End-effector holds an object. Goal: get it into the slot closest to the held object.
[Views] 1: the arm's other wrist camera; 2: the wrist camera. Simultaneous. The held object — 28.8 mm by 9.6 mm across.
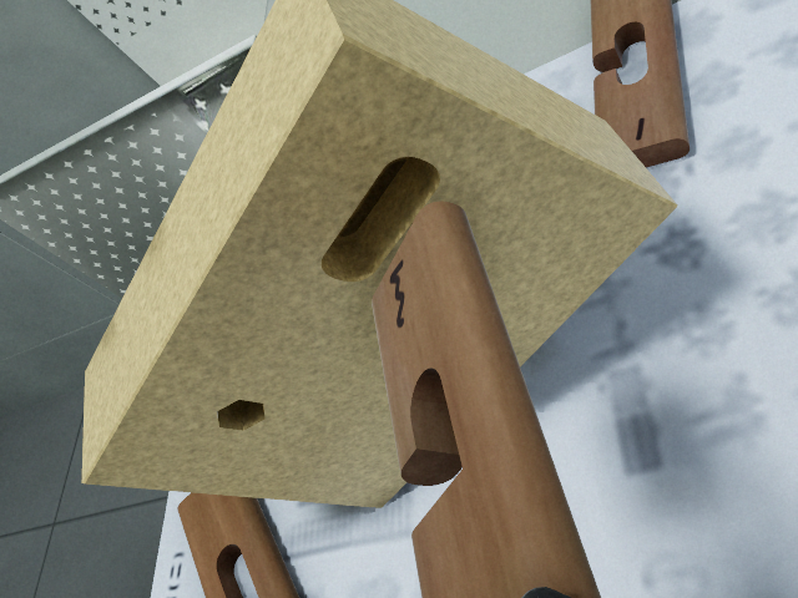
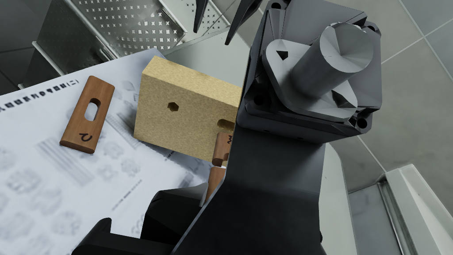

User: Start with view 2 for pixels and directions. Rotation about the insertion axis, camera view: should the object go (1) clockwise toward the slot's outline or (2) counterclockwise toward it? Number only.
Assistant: 1

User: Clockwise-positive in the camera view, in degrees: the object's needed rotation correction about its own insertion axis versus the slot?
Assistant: 9°

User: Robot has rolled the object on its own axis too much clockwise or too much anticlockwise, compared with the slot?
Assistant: anticlockwise

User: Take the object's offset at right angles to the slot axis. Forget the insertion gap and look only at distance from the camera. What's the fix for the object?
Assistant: Move it toward the camera.

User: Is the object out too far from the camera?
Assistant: Yes

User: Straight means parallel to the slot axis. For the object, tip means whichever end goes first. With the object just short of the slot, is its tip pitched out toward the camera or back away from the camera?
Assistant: Back away from the camera
